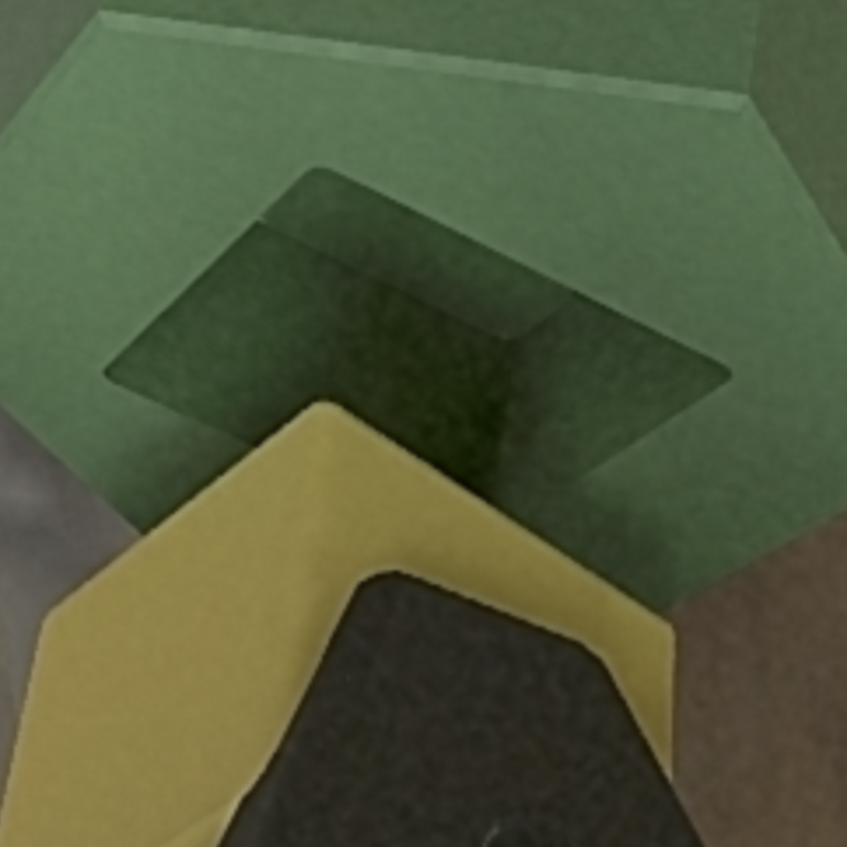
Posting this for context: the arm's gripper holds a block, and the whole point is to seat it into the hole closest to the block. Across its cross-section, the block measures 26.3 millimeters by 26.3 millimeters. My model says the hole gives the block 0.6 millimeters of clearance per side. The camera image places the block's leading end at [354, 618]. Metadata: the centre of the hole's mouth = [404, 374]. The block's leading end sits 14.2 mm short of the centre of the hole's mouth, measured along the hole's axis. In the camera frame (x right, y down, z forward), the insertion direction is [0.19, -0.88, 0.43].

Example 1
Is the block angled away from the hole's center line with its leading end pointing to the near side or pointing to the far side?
far side
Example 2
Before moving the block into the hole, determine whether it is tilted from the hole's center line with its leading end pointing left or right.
left
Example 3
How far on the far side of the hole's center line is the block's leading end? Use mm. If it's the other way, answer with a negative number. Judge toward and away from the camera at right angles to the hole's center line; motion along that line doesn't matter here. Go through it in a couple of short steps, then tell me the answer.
Leading end at [354, 618], hole at [404, 374]
Gap along the axis ≈ 14.2 mm
Pushed straight in, it lands at [395, 410]
Its miss has a component of 37.5 px to the far side
Scale that way ≈ 9.13 px/mm
Offset = 37.5 / 9.13 = 4.1 mm
Answer: +4.1
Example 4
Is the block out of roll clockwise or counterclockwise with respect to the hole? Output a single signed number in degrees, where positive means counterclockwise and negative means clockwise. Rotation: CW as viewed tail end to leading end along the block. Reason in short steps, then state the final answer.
Across its leading end, its midline runs from [172, 506] to [522, 721]
Matched to the hole, that would run from [154, 523] to [542, 707]
So it's rolled about 8° clockwise
Answer: -8
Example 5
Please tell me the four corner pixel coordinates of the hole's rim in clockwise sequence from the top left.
[96, 375], [316, 161], [740, 373], [475, 546]
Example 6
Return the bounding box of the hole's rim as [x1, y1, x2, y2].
[96, 161, 740, 546]
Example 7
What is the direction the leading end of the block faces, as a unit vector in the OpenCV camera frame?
[0.12, -0.78, 0.61]
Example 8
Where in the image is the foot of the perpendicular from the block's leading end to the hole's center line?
[363, 585]
